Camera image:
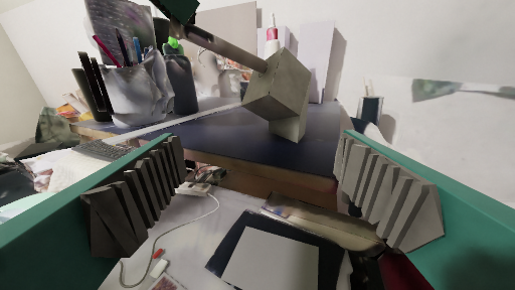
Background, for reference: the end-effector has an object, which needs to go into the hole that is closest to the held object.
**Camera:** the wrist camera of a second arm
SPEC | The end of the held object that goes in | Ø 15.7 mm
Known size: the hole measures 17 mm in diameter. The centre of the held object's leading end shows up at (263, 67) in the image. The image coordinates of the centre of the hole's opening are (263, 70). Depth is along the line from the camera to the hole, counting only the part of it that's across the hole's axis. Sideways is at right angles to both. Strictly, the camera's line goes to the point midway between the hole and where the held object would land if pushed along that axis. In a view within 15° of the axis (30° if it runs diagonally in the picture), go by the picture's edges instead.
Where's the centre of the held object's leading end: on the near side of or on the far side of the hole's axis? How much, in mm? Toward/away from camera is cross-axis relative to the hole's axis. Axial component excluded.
Unclear from this view: probably between 17.0 mm to the near side and 1.0 mm to the near side. I'd look again from closer, or from another side.
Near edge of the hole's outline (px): (264, 72)
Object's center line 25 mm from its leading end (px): (246, 59)
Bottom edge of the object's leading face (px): (261, 73)
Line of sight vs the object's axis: 66.8°
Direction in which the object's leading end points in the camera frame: [0.86, 0.16, 0.48]
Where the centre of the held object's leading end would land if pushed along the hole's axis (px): (266, 69)
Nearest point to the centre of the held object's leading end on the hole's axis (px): (260, 68)
